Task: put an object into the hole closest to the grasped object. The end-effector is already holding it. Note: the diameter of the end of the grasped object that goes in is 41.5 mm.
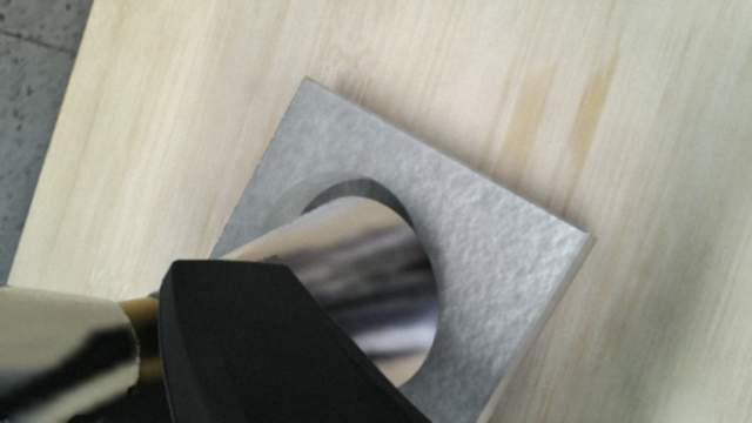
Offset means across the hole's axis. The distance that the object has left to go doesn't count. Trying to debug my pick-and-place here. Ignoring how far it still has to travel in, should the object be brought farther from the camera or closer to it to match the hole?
Farther

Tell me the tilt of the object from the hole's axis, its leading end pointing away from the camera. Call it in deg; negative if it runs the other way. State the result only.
-17

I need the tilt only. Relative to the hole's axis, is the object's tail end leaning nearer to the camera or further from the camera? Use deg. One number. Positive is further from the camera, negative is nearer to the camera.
17

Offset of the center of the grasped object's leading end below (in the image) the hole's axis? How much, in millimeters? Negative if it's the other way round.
7.9

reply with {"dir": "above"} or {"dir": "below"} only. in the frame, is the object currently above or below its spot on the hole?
{"dir": "below"}

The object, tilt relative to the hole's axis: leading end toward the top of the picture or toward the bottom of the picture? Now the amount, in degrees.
6° up

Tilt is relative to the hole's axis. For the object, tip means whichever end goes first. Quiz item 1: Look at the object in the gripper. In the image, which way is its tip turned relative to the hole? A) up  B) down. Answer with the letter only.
A
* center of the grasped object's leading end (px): (355, 294)
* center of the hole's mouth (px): (334, 260)
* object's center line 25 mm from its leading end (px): (267, 314)
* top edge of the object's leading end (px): (345, 196)
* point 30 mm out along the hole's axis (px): (270, 259)
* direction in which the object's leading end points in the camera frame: [0.61, -0.04, 0.79]
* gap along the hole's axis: 15.5 mm
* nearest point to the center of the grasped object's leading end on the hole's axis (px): (304, 259)
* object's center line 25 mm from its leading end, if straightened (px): (299, 300)
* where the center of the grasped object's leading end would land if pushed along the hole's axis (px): (381, 292)
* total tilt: 18°
